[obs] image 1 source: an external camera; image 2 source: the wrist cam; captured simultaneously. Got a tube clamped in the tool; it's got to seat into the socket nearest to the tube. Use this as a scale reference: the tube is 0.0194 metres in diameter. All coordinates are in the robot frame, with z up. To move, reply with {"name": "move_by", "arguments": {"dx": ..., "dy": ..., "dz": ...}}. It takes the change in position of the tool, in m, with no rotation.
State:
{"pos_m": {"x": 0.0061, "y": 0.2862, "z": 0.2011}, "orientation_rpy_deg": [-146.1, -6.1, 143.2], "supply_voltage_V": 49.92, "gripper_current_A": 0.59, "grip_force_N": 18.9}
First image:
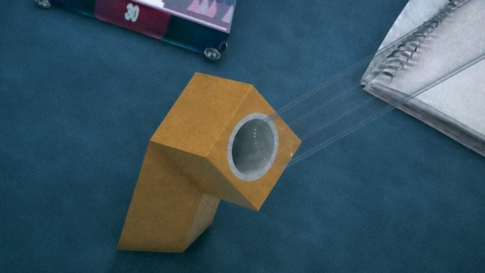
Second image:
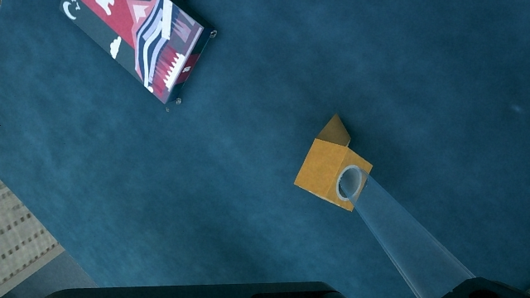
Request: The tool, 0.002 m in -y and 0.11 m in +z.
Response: {"name": "move_by", "arguments": {"dx": 0.0000, "dy": -0.0020, "dz": 0.1100}}
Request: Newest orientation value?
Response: [-146.1, -6.1, 143.2]
